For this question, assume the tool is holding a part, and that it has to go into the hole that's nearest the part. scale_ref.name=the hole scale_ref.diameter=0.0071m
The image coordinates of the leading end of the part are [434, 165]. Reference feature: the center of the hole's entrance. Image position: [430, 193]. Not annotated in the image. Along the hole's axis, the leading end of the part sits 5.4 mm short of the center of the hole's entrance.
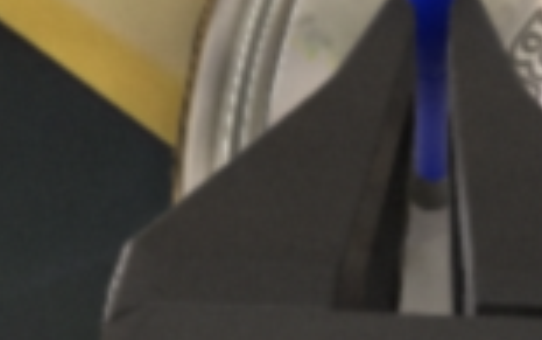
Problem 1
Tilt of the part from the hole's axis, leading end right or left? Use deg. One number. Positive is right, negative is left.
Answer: 6
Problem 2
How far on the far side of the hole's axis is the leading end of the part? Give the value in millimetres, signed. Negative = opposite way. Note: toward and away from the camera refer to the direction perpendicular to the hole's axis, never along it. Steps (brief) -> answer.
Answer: Leading end at [434, 165], hole at [430, 193]
Gap along the axis ≈ 5.4 mm
Pushed straight in, it lands at [430, 183]
Its miss has a component of 9.4 px to the far side
Scale that way ≈ 5.03 px/mm
Offset = 9.4 / 5.03 = 1.9 mm
Answer: 1.9
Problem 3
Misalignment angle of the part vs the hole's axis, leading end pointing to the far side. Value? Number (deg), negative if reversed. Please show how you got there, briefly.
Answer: Leading end at [434, 165]
30 mm back along its center line: [432, 73]
If it were straight, that would be at [461, 48]
The difference has a component of 28.6 px to the near side
At about 5.4 px/mm, that's 28.6 / 5.4 = 5.3 mm
Its back end leans asin(5.3 / 30) = 10° that way, so its leading end points to the far side
Answer: 10
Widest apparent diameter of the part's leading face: 38 px
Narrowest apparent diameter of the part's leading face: 34 px
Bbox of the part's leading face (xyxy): [415, 148, 452, 182]
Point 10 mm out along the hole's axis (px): [438, 158]
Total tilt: 12 deg
